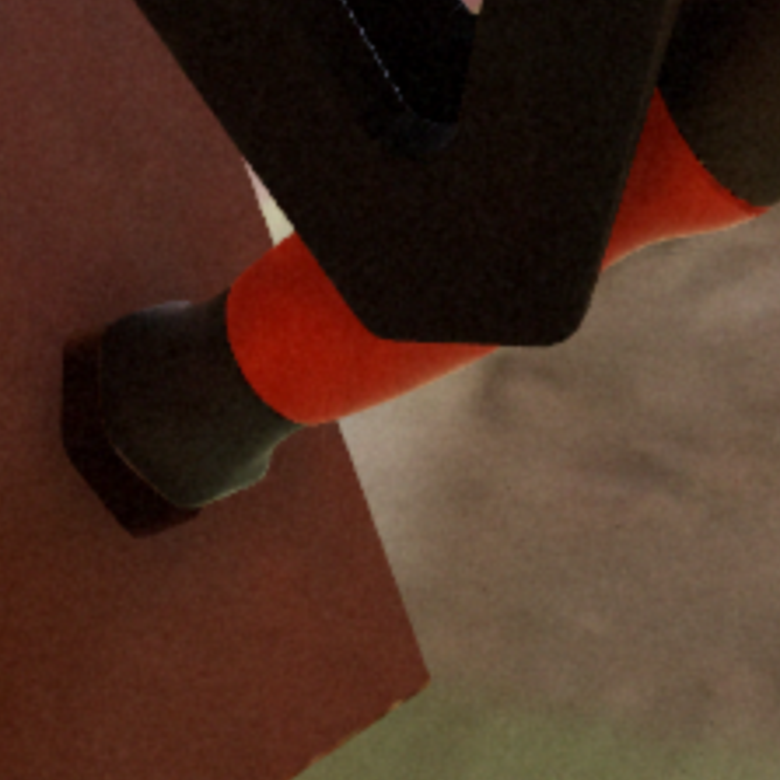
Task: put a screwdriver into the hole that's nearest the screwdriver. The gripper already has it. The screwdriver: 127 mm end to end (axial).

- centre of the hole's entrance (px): (134, 426)
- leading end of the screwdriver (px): (152, 420)
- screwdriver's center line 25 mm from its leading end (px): (384, 291)
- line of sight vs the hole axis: 53 degrees
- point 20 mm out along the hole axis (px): (336, 351)
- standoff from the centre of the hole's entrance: 2 mm
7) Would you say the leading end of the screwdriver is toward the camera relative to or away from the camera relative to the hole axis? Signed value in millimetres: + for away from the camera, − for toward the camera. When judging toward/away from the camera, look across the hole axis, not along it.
0
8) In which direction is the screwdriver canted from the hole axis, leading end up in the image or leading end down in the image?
down
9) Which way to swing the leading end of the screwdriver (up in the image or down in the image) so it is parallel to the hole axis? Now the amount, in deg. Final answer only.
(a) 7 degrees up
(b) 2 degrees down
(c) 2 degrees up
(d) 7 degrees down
a
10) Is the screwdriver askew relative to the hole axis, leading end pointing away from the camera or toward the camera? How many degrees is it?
4 degrees away
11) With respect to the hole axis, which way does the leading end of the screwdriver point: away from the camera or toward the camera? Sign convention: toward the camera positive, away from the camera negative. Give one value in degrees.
-4
